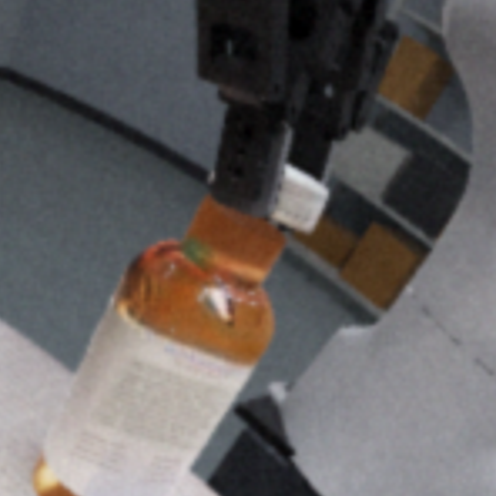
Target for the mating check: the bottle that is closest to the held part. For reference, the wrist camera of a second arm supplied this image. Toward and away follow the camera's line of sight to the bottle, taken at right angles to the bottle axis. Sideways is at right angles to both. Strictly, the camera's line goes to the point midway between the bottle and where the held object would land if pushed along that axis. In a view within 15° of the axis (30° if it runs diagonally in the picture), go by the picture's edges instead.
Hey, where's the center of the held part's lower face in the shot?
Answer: (260, 205)
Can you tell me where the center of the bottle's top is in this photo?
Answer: (246, 218)
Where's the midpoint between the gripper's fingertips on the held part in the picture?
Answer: (267, 198)
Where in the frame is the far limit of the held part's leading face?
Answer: (264, 199)
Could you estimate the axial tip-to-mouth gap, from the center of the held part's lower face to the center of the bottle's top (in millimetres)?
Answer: 8.5 mm
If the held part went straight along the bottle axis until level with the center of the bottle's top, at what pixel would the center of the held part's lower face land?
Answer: (251, 222)
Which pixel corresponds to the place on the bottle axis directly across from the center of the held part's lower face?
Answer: (255, 201)
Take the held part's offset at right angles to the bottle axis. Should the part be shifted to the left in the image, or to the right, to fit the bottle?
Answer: It should be shifted to the left.
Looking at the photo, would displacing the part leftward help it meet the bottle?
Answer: Yes
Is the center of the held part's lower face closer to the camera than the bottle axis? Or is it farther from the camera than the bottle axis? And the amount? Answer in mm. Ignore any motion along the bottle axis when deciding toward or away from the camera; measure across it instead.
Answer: Hard to tell from this view: probably between 13.0 mm closer and 14.0 mm farther. A closer look or another angle would help.
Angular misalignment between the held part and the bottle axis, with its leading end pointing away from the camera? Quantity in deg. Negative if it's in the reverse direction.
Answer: -2
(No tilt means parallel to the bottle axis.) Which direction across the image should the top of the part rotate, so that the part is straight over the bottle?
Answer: Right
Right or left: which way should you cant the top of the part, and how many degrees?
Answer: Right, 4 degrees
